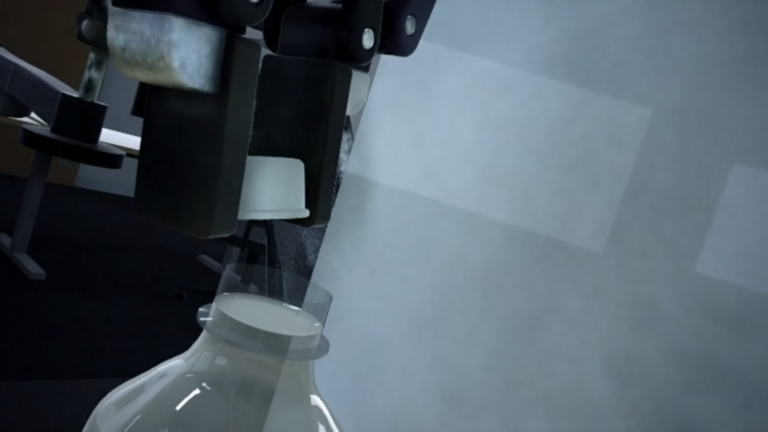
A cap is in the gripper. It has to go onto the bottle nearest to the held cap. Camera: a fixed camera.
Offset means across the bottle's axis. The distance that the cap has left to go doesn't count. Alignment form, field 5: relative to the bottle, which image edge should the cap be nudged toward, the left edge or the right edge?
Right edge
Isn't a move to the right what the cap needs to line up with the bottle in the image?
Yes
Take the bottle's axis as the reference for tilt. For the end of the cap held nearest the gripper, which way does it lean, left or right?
left
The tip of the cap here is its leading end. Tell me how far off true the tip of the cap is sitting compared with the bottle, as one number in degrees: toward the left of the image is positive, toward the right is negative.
-16°
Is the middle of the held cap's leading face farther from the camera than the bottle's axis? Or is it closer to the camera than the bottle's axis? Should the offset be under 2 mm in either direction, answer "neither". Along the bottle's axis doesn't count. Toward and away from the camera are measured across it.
Closer
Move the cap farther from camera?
Yes
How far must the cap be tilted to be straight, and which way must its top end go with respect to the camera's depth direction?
5 degrees, top end toward the camera
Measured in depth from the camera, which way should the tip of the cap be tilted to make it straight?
Away from the camera
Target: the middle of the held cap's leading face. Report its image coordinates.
[241, 215]
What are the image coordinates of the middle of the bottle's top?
[269, 313]
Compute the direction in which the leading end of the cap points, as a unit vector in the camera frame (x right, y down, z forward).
[-0.01, 1.00, 0.05]
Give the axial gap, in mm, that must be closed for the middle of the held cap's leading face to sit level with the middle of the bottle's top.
20.0 mm
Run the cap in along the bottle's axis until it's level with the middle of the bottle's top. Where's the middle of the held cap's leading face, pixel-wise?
[215, 303]
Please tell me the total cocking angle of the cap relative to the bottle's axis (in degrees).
17°
